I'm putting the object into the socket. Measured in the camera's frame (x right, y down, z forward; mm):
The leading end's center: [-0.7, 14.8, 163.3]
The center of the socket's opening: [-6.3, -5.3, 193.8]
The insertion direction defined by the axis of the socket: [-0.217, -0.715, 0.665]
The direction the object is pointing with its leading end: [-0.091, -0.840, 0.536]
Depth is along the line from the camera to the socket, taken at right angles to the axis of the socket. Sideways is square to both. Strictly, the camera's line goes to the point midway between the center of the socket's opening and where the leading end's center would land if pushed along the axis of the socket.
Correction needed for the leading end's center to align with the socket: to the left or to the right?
Right
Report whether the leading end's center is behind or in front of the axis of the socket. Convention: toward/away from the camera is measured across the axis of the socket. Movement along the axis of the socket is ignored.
In front
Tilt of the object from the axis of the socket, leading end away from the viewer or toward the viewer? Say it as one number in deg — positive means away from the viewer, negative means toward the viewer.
-9
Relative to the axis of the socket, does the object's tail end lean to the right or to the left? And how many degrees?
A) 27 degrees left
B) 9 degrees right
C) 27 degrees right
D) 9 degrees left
D
